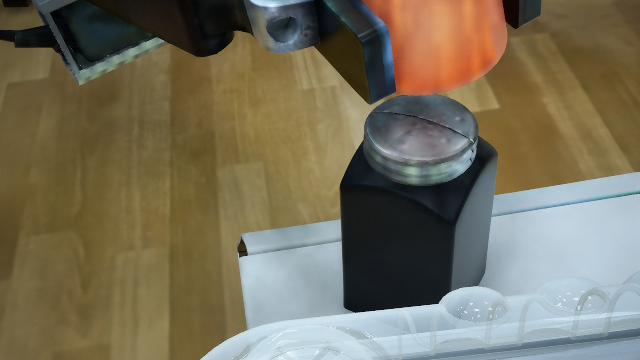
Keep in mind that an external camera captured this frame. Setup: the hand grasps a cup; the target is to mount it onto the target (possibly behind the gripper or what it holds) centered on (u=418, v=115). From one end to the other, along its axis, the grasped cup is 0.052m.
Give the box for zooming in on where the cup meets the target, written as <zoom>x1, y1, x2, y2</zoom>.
<zoom>320, 0, 570, 250</zoom>
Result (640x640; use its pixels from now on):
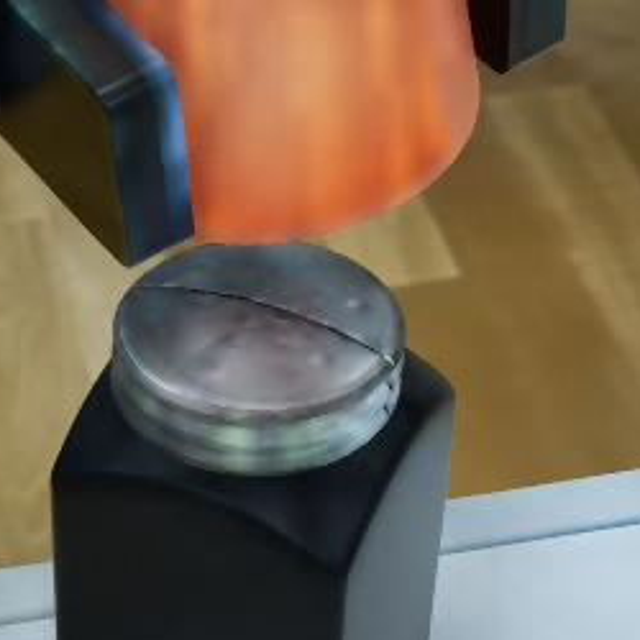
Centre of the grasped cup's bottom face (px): [268, 108]
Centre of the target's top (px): [252, 294]
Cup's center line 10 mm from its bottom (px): [260, 26]
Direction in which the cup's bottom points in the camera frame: [0.16, 0.68, 0.72]
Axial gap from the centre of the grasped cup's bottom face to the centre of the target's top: 23 mm
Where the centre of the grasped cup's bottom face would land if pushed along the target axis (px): [267, 300]
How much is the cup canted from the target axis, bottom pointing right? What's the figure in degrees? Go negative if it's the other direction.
5
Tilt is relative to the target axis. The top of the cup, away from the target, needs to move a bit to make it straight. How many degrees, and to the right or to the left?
5° to the right
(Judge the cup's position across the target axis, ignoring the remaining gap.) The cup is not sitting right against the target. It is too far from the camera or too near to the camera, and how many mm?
Too near to the camera, by 1 mm.
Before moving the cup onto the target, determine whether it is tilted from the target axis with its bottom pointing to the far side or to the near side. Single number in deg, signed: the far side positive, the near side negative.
7
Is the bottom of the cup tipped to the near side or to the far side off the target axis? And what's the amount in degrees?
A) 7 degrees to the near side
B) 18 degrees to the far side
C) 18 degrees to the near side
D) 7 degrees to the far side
D
